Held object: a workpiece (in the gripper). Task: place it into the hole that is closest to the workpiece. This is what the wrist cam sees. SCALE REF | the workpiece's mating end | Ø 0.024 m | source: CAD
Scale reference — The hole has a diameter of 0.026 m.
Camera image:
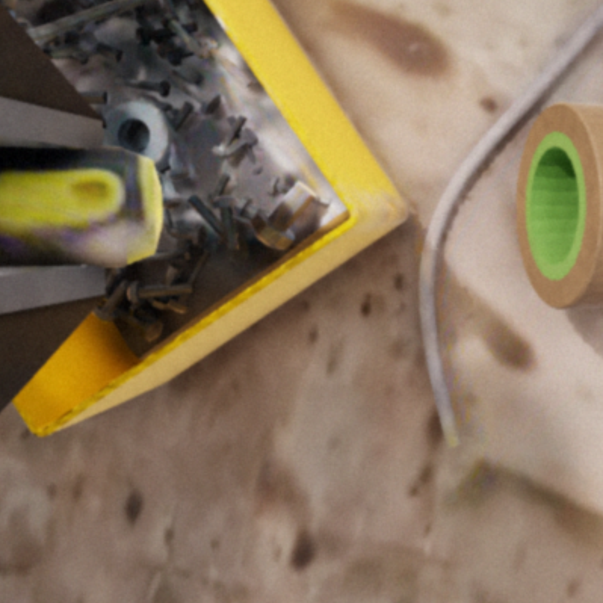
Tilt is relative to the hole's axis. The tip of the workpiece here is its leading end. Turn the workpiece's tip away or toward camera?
toward
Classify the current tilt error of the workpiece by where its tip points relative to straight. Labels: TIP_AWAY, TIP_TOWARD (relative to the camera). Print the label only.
TIP_AWAY
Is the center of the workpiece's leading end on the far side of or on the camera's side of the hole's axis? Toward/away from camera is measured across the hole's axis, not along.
far side
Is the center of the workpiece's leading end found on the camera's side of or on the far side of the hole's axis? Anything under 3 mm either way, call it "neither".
far side
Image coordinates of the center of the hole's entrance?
(553, 206)
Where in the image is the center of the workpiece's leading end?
(161, 207)
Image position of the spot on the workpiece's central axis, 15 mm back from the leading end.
(78, 207)
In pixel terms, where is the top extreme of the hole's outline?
(553, 146)
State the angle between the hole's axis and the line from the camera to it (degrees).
66
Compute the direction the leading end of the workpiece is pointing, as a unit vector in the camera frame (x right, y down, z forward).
[0.91, -0.02, 0.41]
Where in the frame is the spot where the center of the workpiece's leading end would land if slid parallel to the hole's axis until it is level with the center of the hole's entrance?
(528, 206)
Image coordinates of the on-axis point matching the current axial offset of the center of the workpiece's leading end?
(156, 206)
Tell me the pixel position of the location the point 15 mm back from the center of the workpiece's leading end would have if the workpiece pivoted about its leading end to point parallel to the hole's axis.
(79, 207)
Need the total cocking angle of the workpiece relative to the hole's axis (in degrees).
5
